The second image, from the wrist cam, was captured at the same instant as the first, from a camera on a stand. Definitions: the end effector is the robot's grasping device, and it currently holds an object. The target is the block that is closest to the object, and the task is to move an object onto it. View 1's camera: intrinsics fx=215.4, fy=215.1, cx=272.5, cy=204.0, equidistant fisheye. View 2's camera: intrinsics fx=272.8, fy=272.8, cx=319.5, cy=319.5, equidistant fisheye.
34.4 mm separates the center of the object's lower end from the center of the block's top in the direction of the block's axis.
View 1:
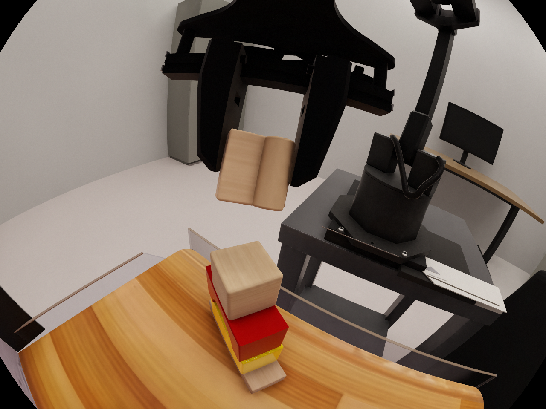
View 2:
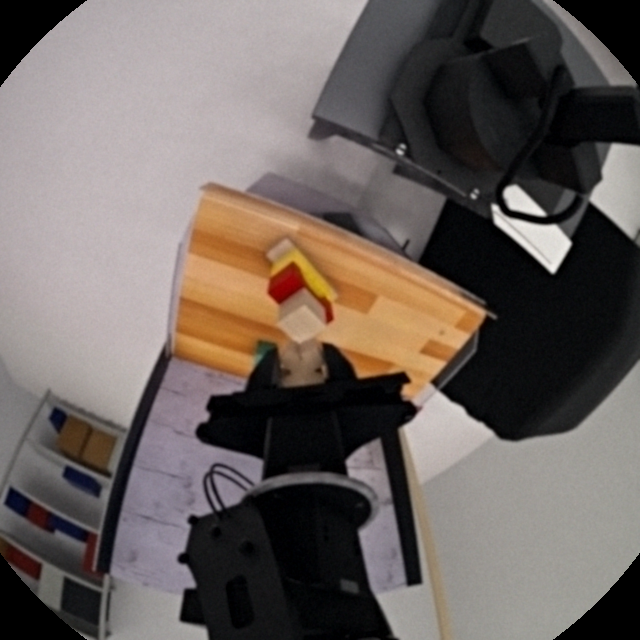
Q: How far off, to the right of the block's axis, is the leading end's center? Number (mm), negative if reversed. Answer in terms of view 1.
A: 0.0
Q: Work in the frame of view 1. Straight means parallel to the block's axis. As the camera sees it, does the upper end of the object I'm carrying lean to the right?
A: Yes
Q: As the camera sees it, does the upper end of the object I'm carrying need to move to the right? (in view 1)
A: No
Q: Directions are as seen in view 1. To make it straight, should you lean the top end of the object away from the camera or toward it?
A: toward
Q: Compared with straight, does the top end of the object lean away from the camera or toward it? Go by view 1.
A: away
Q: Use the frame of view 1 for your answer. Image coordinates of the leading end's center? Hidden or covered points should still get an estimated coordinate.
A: (250, 203)
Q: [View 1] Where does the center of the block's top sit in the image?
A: (245, 262)
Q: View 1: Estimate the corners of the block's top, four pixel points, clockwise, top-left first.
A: (209, 250), (258, 239), (284, 274), (227, 292)
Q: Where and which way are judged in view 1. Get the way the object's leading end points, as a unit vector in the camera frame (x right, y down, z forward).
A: [-0.19, 0.98, 0.08]
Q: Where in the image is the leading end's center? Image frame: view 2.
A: (302, 357)
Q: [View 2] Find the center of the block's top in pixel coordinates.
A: (301, 326)
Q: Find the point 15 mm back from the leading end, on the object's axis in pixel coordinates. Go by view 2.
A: (302, 364)
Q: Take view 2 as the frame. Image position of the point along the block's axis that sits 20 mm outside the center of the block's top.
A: (302, 343)
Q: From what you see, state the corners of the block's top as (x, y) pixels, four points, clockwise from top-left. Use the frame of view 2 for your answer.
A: (275, 325), (304, 305), (327, 328), (299, 346)
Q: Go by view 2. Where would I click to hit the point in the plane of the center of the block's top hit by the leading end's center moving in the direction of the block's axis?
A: (301, 326)
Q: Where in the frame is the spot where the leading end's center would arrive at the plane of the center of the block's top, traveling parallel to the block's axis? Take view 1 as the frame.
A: (245, 262)
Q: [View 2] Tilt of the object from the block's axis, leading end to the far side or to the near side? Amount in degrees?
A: 26° to the far side
